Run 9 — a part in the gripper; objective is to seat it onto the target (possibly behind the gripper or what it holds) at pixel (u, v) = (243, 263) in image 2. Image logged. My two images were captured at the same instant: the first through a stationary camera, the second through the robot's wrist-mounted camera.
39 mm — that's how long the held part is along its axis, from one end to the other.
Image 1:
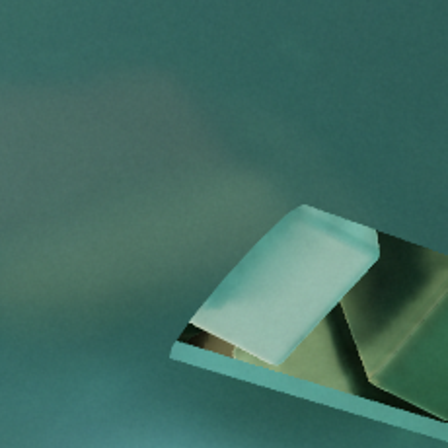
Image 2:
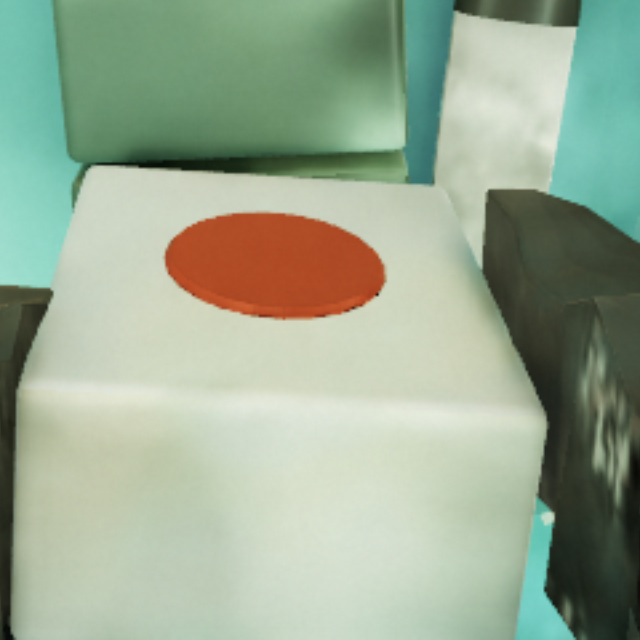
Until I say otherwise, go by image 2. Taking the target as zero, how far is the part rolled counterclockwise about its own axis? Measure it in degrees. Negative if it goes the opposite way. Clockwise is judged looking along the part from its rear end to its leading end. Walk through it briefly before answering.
Across its leading end, its midline runs from (82, 256) to (435, 277)
Matched to the target, that would run from (83, 278) to (436, 256)
So it's rolled about 7° clockwise
Answer: -7
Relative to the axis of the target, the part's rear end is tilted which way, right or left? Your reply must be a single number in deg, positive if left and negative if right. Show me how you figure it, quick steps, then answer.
Leading end at (259, 267)
30 mm back along its center line: (269, 452)
If it were straight, that would be at (248, 453)
The difference has a component of 21.1 px right
At about 13.45 px/mm, that's 21.1 / 13.45 = 1.6 mm
Its rear end leans asin(1.6 / 30) = 3° that way, so its leading end points left
Answer: -3
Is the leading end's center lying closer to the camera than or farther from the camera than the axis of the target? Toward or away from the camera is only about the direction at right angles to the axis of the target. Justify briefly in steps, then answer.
Image 2: leading end at (259, 267), target at (243, 263)
Image 1: leading end at (321, 236), target at (384, 249)
Let g be the gap along the axis, d the offset away from image 2's camera, and s the offset to the right in image 2
s ≈ 1.8 mm
In image 2 it looks 0.2 mm out along the axis: 0.45 g + 0.89 d - 0.01 s = 0.2
In image 1 it looks 7.4 mm out along the axis: 0.9 g - 0.19 d + 0.39 s = 7.4
Solving: g = 6.8 mm, d = -3.2 mm
Answer: closer
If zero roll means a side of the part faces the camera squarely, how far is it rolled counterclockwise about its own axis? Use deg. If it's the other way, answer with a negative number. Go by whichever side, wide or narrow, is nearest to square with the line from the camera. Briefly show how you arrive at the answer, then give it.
Across its leading end, its midline runs from (82, 256) to (435, 277)
Square to the camera, that would run from (83, 276) to (436, 258)
So it's rolled about 7° clockwise
Answer: -7
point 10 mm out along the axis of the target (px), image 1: (316, 215)
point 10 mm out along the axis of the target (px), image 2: (238, 310)
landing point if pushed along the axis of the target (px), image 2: (261, 237)
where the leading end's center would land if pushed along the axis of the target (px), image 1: (366, 258)
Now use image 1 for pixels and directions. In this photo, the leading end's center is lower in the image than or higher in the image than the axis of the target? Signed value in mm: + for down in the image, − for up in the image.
2.0
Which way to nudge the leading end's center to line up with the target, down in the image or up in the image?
up
